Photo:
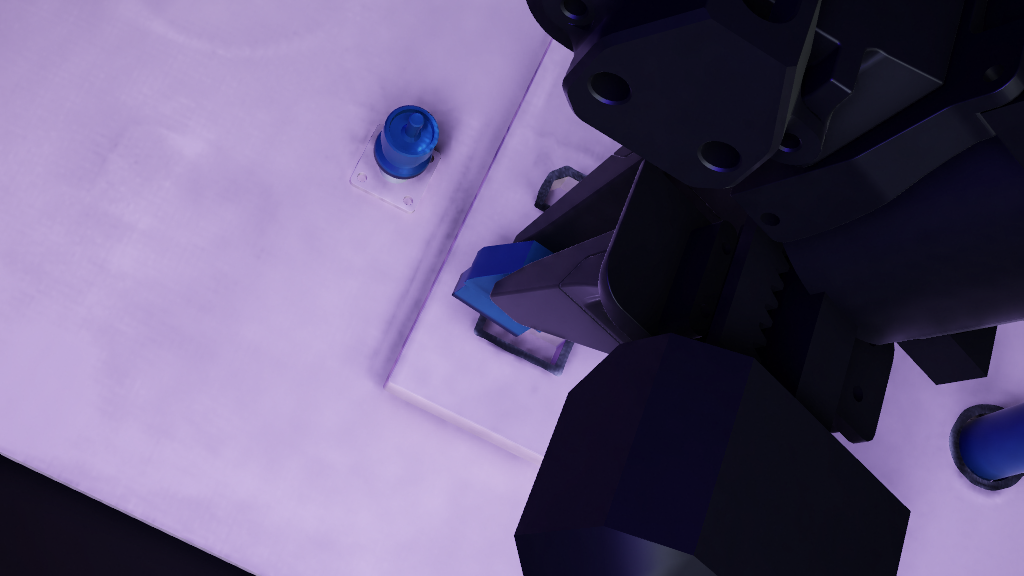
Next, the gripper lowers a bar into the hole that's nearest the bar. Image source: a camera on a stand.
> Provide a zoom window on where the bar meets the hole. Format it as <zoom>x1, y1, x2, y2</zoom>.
<zoom>370, 170, 630, 430</zoom>
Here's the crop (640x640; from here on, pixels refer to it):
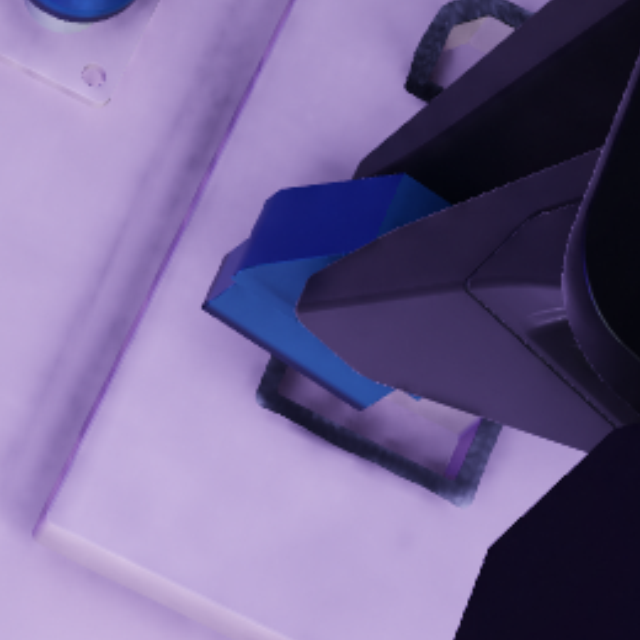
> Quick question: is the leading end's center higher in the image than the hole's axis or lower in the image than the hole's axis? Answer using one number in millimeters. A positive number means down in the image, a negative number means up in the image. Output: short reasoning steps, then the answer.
Leading end at [292, 333], hole at [380, 403]
Gap along the axis ≈ 7.6 mm
Pushed straight in, it lands at [276, 353]
Its miss has a component of 44.7 px up in the image
Scale that way ≈ 10.14 px/mm
Offset = 44.7 / 10.14 = 4.4 mm
=> -4.4
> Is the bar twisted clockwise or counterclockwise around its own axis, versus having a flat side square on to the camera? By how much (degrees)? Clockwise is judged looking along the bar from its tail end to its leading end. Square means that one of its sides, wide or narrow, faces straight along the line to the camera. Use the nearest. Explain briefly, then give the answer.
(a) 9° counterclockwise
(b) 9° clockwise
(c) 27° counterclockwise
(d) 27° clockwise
Across its leading end, its midline runs from [212, 281] to [372, 385]
Square to the camera, that would run from [237, 251] to [348, 415]
So it's rolled about 27° counterclockwise
=> c
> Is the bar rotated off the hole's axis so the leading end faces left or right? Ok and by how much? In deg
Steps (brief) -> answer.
Leading end at [292, 333]
10 mm back along its center line: [345, 298]
If it were straight, that would be at [315, 306]
The difference has a component of 30.4 px right
At about 10.71 px/mm, that's 30.4 / 10.71 = 2.8 mm
Its tail end leans asin(2.8 / 10) = 16° that way, so its leading end points left
=> Left, 16°
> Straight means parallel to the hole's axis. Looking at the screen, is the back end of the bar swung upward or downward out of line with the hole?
upward
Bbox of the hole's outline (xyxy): [274, 324, 485, 483]
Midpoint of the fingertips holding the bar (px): [358, 291]
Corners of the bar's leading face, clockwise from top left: [224, 254], [383, 358], [360, 412], [200, 308]
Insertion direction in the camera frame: [-0.22, 0.26, 0.94]
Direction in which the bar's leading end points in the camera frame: [-0.49, 0.33, 0.81]
